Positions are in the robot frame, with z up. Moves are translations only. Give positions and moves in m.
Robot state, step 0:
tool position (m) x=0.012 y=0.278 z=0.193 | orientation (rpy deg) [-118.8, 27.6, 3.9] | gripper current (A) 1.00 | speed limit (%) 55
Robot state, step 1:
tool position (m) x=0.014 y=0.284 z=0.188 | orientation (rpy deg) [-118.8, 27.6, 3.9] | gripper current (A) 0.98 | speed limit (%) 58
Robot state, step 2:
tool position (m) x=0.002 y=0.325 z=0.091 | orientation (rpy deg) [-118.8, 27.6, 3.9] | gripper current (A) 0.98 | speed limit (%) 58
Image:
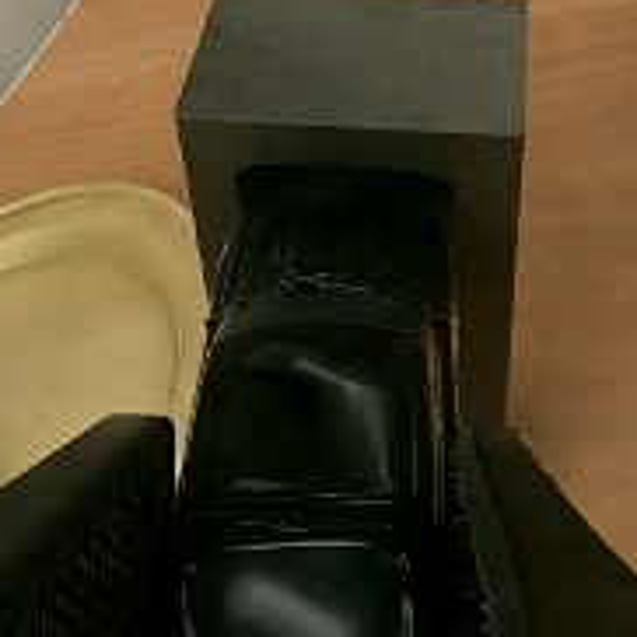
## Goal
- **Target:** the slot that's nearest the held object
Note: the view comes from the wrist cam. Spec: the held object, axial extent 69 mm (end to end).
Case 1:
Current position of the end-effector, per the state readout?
x=0.002 y=0.325 z=0.091
